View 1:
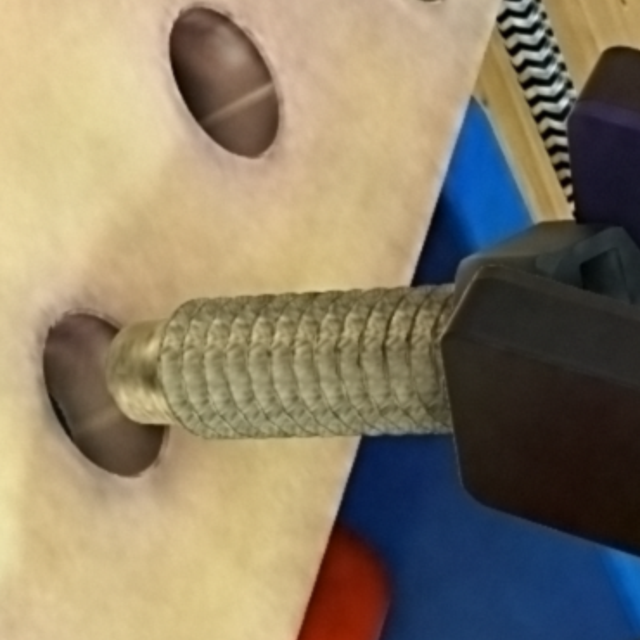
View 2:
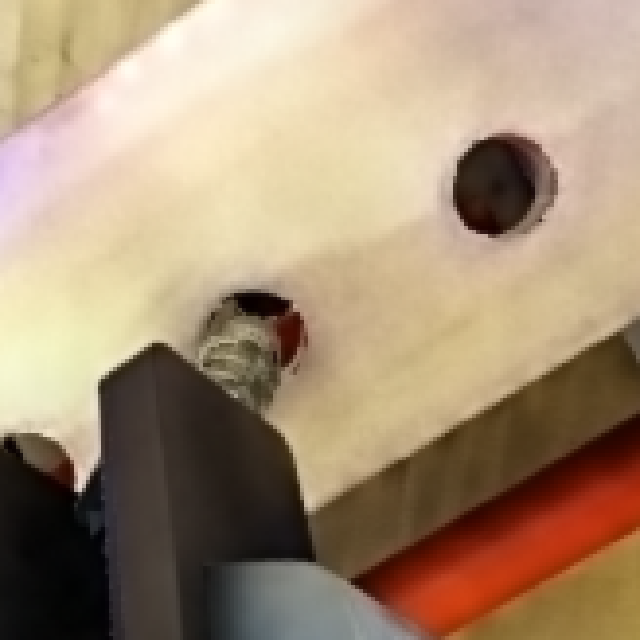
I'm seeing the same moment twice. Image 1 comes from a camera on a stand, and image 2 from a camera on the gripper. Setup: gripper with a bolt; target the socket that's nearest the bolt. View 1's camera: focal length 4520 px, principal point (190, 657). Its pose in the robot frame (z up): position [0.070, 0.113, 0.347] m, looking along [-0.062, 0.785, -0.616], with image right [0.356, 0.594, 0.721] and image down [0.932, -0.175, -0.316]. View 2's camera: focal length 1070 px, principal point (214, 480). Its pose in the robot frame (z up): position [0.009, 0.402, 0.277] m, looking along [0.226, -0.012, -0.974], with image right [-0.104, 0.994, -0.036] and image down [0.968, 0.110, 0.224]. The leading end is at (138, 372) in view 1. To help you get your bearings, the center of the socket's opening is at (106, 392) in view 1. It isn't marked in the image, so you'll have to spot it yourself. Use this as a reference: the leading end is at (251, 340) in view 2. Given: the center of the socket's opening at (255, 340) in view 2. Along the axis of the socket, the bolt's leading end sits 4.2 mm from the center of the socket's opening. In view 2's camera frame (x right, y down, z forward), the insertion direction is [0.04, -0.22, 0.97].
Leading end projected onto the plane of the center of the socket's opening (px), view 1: (101, 390)
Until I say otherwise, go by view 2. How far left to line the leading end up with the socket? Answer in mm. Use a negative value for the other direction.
-0.6
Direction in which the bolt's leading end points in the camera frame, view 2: [0.21, -0.49, 0.85]
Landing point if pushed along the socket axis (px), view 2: (251, 337)
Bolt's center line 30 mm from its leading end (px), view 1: (411, 359)
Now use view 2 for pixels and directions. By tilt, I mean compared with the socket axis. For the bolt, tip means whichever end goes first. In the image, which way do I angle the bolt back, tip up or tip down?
Tip down
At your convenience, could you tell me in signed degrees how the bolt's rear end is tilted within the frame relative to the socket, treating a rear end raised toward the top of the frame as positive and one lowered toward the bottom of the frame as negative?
-17°
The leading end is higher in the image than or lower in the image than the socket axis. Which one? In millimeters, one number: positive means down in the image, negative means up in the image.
-0.3
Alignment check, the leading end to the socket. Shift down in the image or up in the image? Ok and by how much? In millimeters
Down, 0.3 mm
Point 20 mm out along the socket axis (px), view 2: (255, 355)
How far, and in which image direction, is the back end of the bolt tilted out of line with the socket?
10° to the left
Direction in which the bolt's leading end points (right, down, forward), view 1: [-0.70, -0.01, 0.71]
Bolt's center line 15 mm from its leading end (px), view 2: (231, 384)
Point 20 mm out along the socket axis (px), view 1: (286, 303)
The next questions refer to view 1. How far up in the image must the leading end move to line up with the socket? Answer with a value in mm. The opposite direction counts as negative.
-0.4
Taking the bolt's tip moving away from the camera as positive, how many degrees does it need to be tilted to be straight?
-11°
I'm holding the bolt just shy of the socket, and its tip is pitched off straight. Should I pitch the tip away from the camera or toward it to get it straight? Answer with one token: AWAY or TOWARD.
TOWARD
